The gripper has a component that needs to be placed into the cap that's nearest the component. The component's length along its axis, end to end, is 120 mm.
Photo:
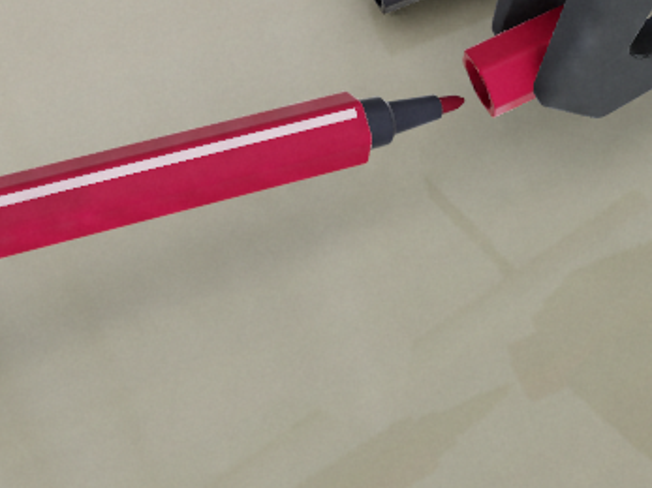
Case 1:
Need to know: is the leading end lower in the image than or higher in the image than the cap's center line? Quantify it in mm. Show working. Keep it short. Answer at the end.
Leading end at (465, 99), cap at (478, 84)
Gap along the axis ≈ 3.0 mm
Pushed straight in, it lands at (482, 91)
Its miss has a component of 8.2 px down in the image
Scale that way ≈ 6.67 px/mm
Offset = 8.2 / 6.67 = 1.2 mm
Final answer: 1.2 mm lower
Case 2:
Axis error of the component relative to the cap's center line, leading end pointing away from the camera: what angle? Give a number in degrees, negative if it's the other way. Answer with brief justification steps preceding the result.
If it were straight, the component would be seen about 79° from end-on
It's seen about 67° from end-on
Its rear end leans 79 - 67 = 12° closer to the camera, so its leading end points farther from the camera
Final answer: +12
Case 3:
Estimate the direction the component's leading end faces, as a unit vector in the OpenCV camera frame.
[0.88, -0.22, 0.41]
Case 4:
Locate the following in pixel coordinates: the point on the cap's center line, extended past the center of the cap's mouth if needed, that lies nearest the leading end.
(460, 92)
